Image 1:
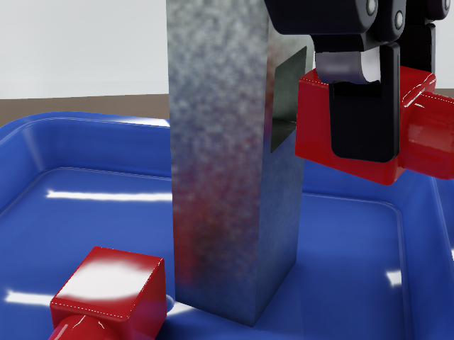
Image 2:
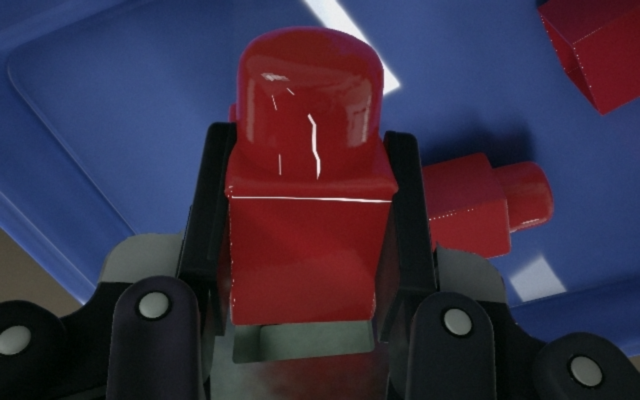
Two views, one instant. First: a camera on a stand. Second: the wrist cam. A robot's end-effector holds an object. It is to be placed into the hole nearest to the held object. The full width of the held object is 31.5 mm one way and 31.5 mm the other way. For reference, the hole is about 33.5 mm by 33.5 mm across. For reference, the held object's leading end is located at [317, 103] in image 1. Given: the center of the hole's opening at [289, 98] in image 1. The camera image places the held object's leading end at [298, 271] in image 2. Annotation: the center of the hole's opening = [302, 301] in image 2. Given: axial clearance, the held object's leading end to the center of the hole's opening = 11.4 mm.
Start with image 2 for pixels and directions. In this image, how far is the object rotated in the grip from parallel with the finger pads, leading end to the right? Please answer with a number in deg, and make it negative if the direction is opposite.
1
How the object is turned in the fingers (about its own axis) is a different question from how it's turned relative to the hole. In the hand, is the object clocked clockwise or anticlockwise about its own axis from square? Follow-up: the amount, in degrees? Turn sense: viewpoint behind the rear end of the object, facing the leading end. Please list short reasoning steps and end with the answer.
Across its leading end, its midline runs from [232, 273] to [362, 269]
Square in the fingers, that would run from [232, 268] to [363, 274]
So it's rolled about 6° anticlockwise
So: 6 degrees anticlockwise
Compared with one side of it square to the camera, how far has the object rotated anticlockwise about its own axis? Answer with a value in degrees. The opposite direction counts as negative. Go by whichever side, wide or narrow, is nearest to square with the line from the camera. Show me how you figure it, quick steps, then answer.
Across its leading end, its midline runs from [232, 273] to [362, 269]
Square to the camera, that would run from [233, 267] to [363, 275]
So it's rolled about 7° anticlockwise
So: 7
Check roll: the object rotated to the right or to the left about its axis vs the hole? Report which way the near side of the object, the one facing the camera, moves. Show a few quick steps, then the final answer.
Across its leading end, its midline runs from [232, 273] to [362, 269]
Matched to the hole, that would run from [232, 269] to [363, 272]
So it's rolled about 4° to the right
So: right
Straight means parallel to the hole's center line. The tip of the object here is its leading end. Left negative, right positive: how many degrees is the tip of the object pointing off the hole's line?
-10°
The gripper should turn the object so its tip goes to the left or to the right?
So the tip goes to the right.
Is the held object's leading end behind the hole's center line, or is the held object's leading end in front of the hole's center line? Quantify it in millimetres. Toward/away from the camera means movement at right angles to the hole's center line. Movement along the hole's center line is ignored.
0.3 mm in front
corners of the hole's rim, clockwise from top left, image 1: [275, 68], [307, 44], [300, 123], [270, 154]
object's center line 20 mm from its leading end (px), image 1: [367, 117]
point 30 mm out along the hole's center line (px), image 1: [366, 112]
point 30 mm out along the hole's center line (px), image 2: [285, 213]
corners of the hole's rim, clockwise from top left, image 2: [242, 259], [361, 248], [375, 351], [231, 364]
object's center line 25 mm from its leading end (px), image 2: [303, 189]
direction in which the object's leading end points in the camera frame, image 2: [-0.07, 0.78, 0.63]
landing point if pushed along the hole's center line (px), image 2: [304, 301]
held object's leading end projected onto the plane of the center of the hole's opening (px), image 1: [288, 98]
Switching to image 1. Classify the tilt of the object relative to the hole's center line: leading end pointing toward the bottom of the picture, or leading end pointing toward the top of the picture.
up
